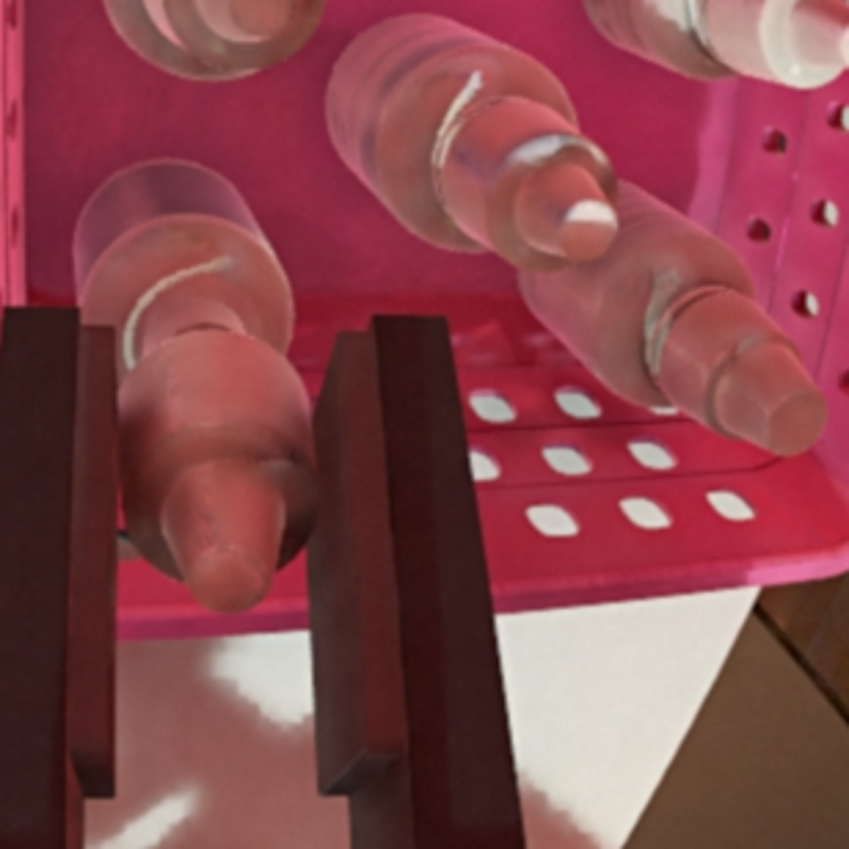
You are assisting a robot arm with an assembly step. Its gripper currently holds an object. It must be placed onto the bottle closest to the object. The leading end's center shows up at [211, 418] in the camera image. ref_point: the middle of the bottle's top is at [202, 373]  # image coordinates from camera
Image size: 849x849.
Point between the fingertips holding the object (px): [217, 393]
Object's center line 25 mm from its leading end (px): [227, 556]
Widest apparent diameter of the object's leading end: 196 px
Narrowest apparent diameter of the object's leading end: 174 px
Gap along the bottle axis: 28.3 mm
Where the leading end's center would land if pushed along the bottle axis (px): [181, 314]

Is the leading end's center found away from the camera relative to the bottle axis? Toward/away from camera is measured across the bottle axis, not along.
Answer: No

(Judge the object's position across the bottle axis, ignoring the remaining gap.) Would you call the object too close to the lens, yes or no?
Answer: Yes

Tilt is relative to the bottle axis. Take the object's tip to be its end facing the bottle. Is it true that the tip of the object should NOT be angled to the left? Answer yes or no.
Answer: no

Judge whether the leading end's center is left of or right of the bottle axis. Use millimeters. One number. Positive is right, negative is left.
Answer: -0.5
